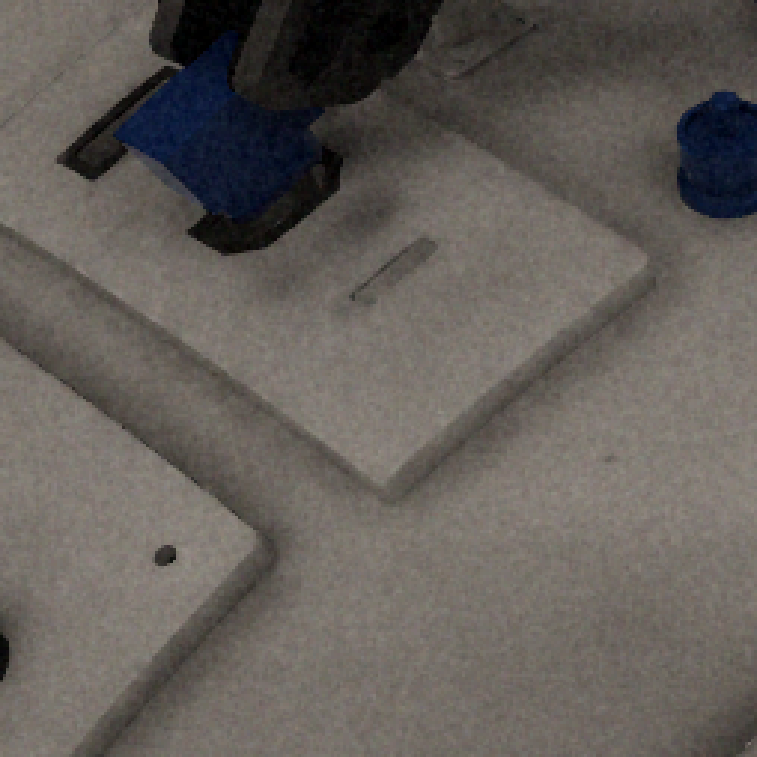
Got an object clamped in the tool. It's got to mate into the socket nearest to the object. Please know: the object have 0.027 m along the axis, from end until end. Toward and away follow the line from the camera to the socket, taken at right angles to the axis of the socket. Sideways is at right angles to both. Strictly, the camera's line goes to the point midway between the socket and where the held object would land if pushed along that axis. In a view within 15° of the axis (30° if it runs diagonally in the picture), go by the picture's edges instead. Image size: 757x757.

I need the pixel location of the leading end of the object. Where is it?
[273, 179]
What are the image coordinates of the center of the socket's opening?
[271, 199]
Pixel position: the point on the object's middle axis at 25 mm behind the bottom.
[199, 99]
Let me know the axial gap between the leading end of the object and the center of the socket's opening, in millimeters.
4.0 mm
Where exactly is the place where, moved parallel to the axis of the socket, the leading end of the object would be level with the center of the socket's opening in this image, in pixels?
[281, 193]
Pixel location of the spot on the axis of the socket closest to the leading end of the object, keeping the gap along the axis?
[263, 186]
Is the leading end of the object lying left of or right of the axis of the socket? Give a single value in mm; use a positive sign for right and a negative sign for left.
1.6
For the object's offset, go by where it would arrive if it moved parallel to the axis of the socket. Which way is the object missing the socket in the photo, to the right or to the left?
It's missing it to the right.
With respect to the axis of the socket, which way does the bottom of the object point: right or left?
Right
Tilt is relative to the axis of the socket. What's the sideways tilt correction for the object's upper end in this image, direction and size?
Right, 6.5°
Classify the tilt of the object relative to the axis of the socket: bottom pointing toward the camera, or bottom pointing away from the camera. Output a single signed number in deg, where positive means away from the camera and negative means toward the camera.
1.4
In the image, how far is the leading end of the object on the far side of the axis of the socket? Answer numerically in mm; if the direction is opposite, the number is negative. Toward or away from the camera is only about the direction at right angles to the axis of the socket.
0.3
